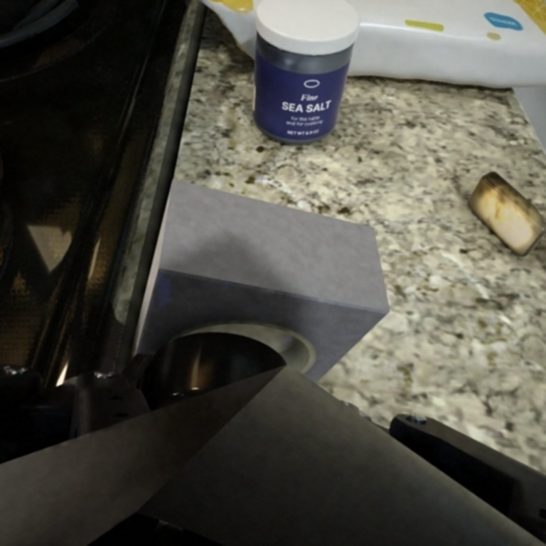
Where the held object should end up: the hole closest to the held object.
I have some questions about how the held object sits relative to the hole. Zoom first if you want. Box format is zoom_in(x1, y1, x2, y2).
zoom_in(50, 190, 360, 500)
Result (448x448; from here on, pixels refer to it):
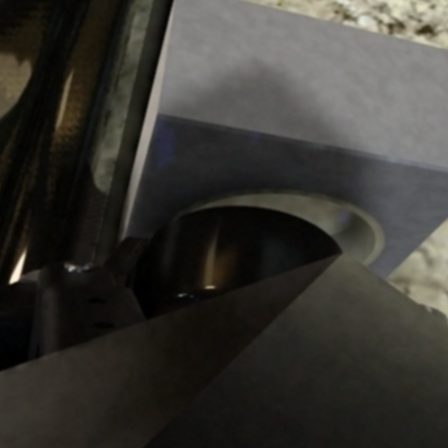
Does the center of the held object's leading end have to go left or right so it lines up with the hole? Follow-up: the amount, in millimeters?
right, 6.4 mm
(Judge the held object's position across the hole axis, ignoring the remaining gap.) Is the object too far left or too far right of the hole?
left
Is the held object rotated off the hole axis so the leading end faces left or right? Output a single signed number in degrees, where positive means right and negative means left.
2
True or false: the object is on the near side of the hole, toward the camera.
True
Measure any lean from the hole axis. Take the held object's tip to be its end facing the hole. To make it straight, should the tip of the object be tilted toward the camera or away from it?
The tip should be tilted 9° toward the camera.
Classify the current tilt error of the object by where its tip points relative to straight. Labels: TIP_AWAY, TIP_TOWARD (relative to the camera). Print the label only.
TIP_AWAY
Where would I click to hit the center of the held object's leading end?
(247, 265)
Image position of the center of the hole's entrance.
(274, 244)
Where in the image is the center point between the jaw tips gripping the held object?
(242, 291)
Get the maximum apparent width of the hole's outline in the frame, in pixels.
203 px
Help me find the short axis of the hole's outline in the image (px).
90 px
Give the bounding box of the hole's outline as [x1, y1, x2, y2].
[172, 193, 375, 284]
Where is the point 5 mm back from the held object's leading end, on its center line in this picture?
(245, 284)
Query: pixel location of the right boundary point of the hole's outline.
(374, 246)
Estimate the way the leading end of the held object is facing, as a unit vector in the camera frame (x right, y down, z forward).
[0.01, -0.70, 0.71]
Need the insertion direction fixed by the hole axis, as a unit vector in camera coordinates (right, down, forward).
[-0.02, -0.80, 0.60]
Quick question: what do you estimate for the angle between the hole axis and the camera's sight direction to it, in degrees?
64°
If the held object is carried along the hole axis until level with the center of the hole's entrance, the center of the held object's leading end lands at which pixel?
(249, 230)
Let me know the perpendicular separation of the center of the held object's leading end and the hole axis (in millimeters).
9.7 mm
